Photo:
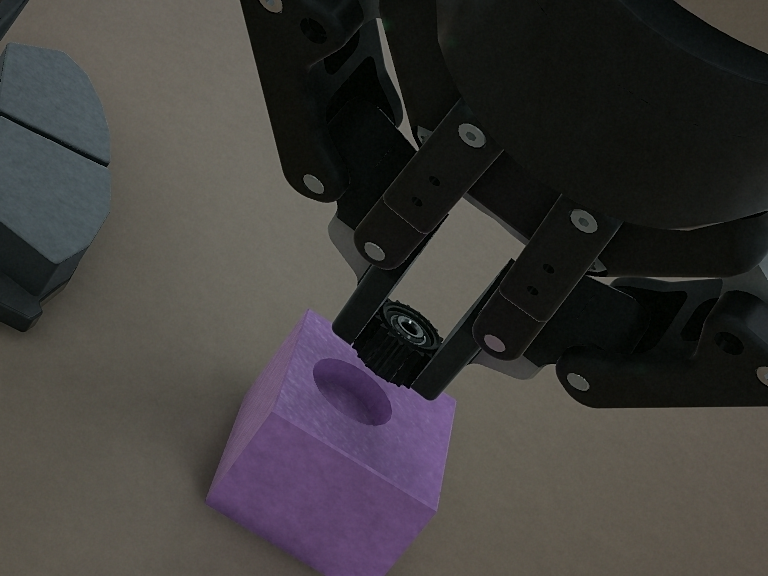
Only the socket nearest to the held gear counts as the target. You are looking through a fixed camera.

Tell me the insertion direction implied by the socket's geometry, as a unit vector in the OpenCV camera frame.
[-0.53, 0.72, 0.45]
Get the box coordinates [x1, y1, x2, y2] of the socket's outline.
[312, 358, 392, 425]
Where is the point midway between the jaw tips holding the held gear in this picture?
[401, 338]
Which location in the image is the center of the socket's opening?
[352, 391]
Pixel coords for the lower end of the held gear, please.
[384, 360]
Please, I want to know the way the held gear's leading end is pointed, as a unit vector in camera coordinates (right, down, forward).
[-0.54, 0.72, 0.43]
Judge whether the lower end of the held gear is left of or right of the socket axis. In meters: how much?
right, 0.0016 m
